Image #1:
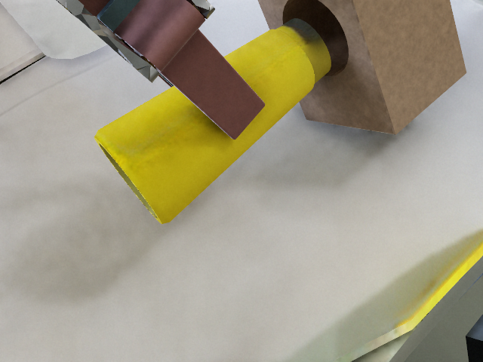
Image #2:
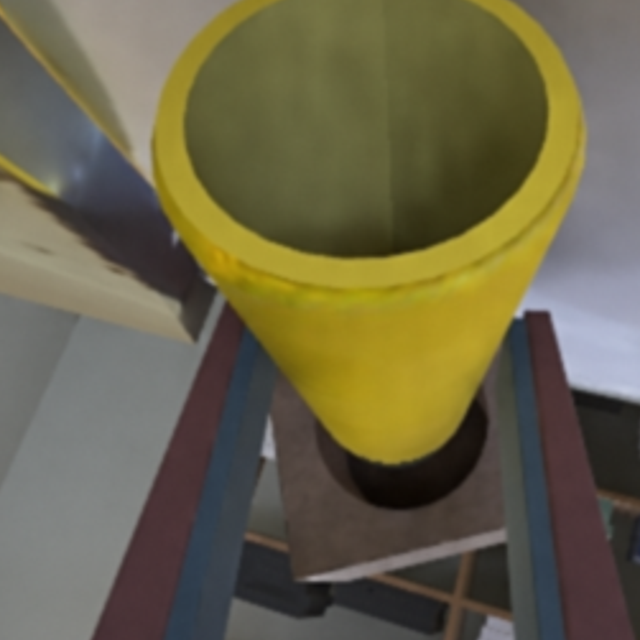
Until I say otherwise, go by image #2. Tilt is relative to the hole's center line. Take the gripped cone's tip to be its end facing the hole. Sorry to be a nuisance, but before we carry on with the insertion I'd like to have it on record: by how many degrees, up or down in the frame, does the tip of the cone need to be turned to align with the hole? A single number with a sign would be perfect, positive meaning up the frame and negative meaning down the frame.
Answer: +6°
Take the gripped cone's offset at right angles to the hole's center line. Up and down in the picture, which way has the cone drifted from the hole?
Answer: Up
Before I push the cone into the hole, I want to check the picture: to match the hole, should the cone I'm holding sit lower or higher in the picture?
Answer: lower
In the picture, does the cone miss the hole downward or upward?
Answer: It misses upward in the picture.
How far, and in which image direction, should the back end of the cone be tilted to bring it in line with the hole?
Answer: 6° to the left
